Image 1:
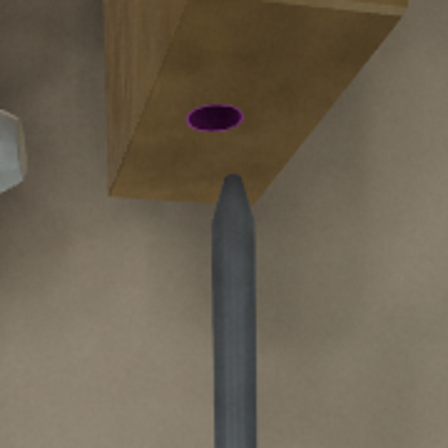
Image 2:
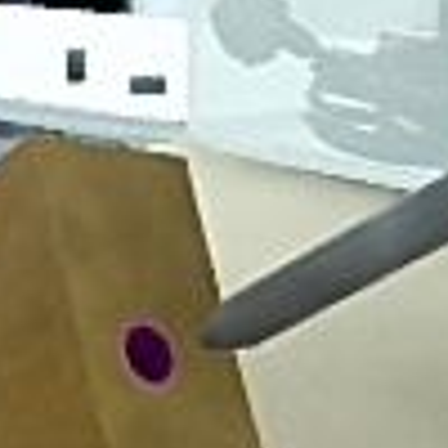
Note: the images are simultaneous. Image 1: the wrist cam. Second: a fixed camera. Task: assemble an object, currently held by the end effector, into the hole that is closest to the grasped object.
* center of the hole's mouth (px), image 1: [214, 118]
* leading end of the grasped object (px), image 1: [232, 176]
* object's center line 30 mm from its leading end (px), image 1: [235, 414]
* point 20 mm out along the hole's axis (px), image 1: [215, 285]
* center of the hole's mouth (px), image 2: [149, 354]
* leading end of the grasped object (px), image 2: [205, 342]
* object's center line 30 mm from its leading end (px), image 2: [415, 226]
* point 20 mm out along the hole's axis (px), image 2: [274, 285]
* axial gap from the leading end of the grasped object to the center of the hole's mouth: 6.3 mm
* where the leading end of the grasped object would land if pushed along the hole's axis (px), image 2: [168, 361]
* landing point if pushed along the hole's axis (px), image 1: [232, 123]
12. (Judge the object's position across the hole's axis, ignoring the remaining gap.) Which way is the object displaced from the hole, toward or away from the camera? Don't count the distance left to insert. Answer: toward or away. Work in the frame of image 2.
away
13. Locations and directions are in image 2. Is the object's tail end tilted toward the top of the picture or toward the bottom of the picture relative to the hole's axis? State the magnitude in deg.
up, 1°
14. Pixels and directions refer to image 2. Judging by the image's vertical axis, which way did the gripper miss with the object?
Down
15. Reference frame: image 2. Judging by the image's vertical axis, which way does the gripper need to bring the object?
Up
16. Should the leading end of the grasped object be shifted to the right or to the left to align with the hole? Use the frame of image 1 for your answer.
left
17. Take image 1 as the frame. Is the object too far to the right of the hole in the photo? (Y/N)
Y
